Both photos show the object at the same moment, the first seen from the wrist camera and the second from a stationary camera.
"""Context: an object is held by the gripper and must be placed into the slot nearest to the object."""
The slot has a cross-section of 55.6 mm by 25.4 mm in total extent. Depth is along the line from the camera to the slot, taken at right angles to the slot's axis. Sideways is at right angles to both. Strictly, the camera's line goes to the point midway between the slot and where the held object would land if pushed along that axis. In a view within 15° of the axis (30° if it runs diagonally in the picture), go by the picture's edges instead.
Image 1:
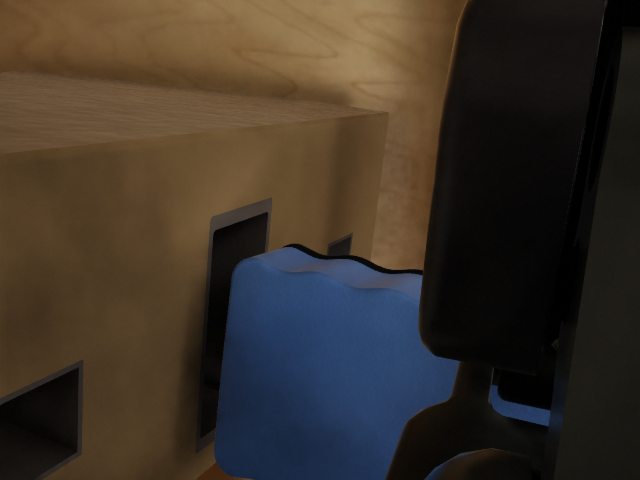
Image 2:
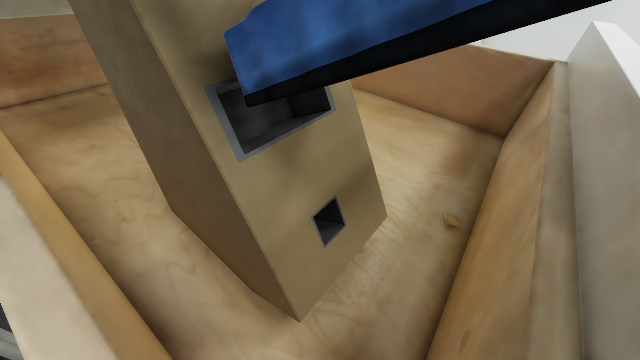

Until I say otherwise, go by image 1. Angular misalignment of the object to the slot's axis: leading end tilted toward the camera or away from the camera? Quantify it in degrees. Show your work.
Leading end at [244, 351]
30 mm back along its center line: [361, 385]
If it were straight, that would be at [359, 388]
The difference has a component of 0.4 px away from the camera
At about 1.36 px/mm, that's 0.4 / 1.36 = 0.3 mm
Its rear end leans asin(0.3 / 30) = 1° that way, so its leading end points toward the camera
Answer: toward, 1°
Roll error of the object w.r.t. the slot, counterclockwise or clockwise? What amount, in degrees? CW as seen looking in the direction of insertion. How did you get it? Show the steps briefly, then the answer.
Across its leading end, its midline runs from [233, 444] to [254, 253]
Matched to the slot, that would run from [237, 441] to [250, 255]
So it's rolled about 5° clockwise
Answer: clockwise, 5°
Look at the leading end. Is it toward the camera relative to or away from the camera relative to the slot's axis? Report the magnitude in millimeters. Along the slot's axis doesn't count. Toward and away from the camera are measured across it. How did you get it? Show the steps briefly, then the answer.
Image 1: leading end at [244, 351], slot at [234, 323]
Image 2: leading end at [287, 65], slot at [283, 101]
Let g be the gap along the axis, d the offset away from image 1's camera, and s the offset downward in image 1
s ≈ 5.8 mm
In image 1 it looks 4.1 mm out along the axis: 0.88 g + 0.47 d - 0.01 s = 4.1
In image 2 it looks -12.0 mm across the axis (down is positive): 0.92 d - 0.4 s = -12.0
Solving: g = 10.3 mm, d = -10.5 mm
Answer: toward, 10.5 mm
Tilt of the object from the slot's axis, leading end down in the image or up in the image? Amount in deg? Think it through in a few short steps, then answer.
Leading end at [244, 351]
30 mm back along its center line: [361, 385]
If it were straight, that would be at [359, 388]
The difference has a component of 2.6 px up in the image
At about 4.6 px/mm, that's 2.6 / 4.6 = 0.6 mm
Its rear end leans asin(0.6 / 30) = 1° that way, so its leading end points down in the image
Answer: down, 1°
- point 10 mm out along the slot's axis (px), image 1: [268, 333]
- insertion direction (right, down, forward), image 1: [-0.89, -0.21, 0.40]
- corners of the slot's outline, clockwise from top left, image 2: [213, 88], [315, 58], [331, 109], [244, 154]
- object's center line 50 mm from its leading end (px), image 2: [413, 9]
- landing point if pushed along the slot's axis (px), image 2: [272, 72]
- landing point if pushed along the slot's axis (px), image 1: [207, 340]
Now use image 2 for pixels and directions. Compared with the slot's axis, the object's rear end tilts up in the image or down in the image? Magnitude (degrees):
down, 1°
